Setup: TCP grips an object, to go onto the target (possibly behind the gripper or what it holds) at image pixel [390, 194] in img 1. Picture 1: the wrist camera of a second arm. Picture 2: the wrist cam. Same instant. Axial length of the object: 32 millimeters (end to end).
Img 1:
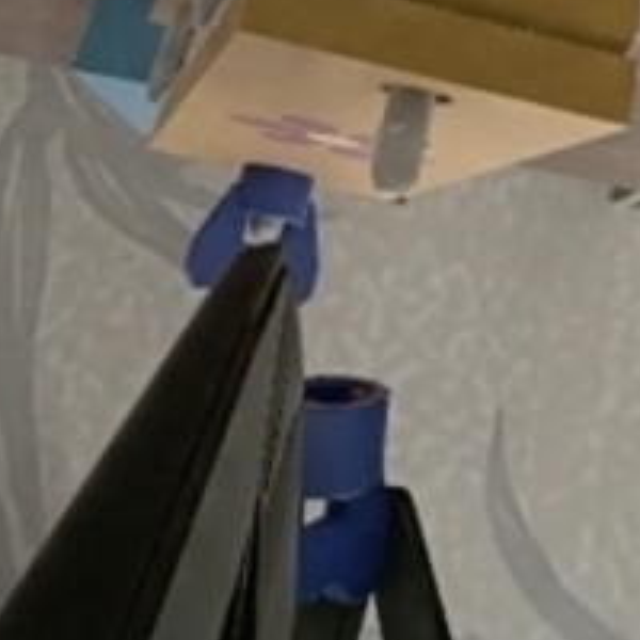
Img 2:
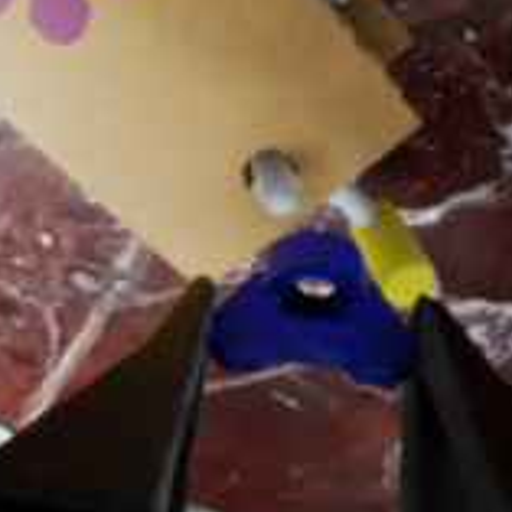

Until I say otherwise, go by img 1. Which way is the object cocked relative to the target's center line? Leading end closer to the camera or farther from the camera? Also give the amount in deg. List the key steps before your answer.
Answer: If it were straight, the object would be seen about 90° from end-on
It's seen about 103° from end-on
Its back end leans 103 - 90 = 13° farther from the camera, so its leading end points closer to the camera
So: 13 degrees closer

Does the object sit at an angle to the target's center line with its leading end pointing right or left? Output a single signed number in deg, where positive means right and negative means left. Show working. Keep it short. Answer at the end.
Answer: Leading end at (328, 389)
30 mm back along its center line: (304, 613)
If it were straight, that would be at (273, 623)
The difference has a component of 28.0 px right
At about 6.21 px/mm, that's 28.0 / 6.21 = 4.5 mm
Its back end leans asin(4.5 / 30) = 9° that way, so its leading end points left
So: -9

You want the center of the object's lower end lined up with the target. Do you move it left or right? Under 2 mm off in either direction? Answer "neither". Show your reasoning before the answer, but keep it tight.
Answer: Leading end at (328, 389), target at (390, 194)
Gap along the axis ≈ 29.8 mm
Pushed straight on, it lands at (374, 193)
Its miss has a component of 15.8 px left
Scale that way ≈ 5.36 px/mm
Offset = 15.8 / 5.36 = 2.9 mm
So: Right

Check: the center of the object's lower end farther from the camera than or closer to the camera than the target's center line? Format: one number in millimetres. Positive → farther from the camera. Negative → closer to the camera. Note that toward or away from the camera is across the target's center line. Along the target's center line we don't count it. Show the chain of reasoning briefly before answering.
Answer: Img 1: leading end at (328, 389), target at (390, 194)
Img 2: leading end at (314, 269), target at (285, 206)
Let g be the gap along the axis, d the offset away from img 1's camera, and s the offset to the right in img 1
s ≈ -2.9 mm
In img 1 it looks 30.0 mm out along the axis: 0.99 g + 0.1 d = 30.0
In img 2 it looks 14.6 mm out along the axis: 0.6 g - 0.68 d + 0.42 s = 14.6
Solving: g = 30.0 mm, d = 3.2 mm
So: 3.2

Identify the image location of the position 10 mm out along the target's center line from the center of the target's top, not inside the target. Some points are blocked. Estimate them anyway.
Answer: (375, 257)

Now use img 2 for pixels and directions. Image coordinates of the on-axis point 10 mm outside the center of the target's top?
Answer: (294, 230)

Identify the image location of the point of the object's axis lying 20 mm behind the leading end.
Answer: (311, 331)

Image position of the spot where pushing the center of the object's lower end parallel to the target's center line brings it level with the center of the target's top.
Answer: (283, 192)
